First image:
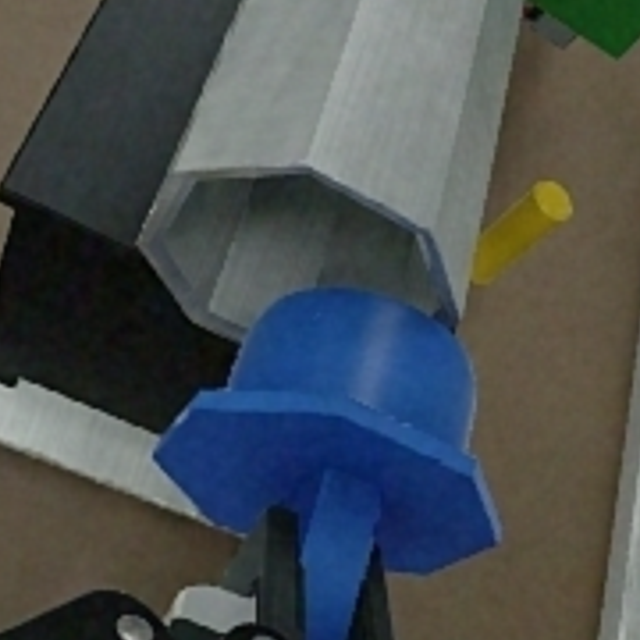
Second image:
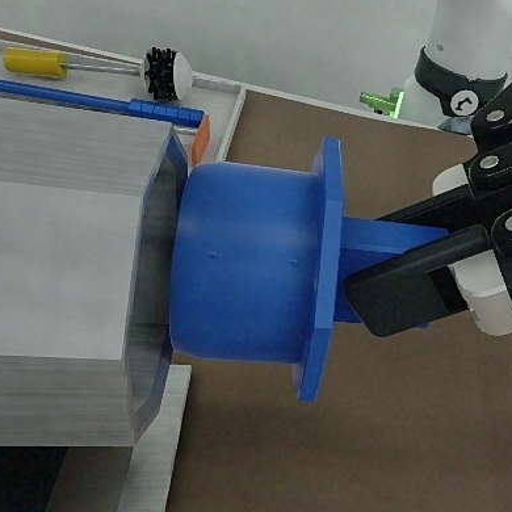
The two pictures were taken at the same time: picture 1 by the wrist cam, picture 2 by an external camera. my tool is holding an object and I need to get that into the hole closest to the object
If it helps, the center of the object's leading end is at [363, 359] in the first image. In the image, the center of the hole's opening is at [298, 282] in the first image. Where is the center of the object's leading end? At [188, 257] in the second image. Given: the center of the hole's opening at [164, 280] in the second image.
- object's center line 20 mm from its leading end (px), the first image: [340, 442]
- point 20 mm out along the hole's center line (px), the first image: [270, 370]
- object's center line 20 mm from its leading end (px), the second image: [270, 264]
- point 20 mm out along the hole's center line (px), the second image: [266, 288]
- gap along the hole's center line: 1.2 mm
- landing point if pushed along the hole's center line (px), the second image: [183, 256]
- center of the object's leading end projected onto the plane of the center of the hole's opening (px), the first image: [364, 354]
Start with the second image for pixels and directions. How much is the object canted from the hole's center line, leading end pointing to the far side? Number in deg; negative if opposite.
+1.2
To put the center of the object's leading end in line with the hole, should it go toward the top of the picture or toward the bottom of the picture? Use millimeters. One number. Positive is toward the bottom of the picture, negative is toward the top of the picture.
+5.6
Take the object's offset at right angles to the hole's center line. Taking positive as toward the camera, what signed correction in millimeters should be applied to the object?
+23.3 mm
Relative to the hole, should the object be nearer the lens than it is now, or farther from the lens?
Nearer
